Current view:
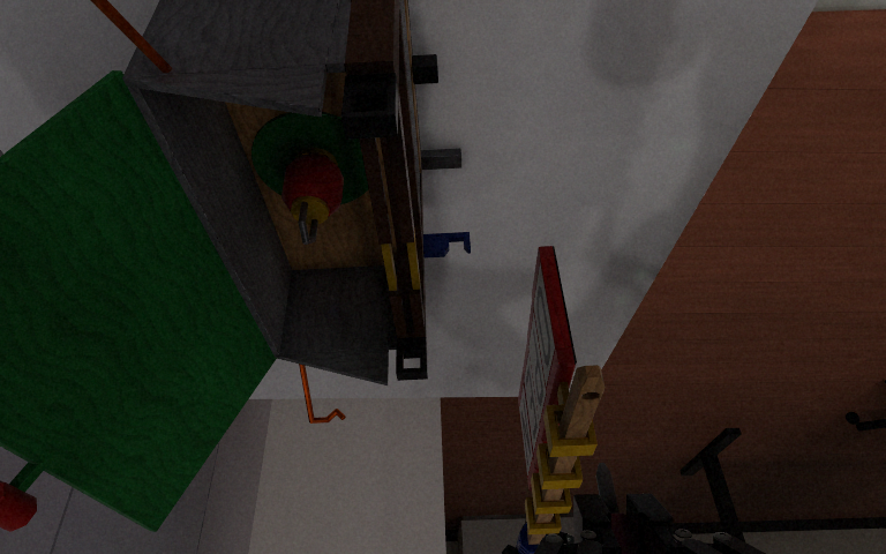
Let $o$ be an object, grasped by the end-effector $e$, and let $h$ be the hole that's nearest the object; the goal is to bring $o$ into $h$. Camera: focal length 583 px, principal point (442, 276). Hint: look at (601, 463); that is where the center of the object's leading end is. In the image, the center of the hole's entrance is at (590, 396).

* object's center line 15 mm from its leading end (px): (609, 507)
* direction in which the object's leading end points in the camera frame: [0.00, -0.75, 0.67]
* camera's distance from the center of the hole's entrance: 22.8 cm
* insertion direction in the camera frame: [-0.04, -0.80, 0.60]
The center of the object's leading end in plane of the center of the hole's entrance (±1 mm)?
no
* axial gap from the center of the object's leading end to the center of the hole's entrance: 25.2 mm
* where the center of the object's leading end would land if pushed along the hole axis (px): (587, 396)
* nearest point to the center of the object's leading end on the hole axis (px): (604, 463)
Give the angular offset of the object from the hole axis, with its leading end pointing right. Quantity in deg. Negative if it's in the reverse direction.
1
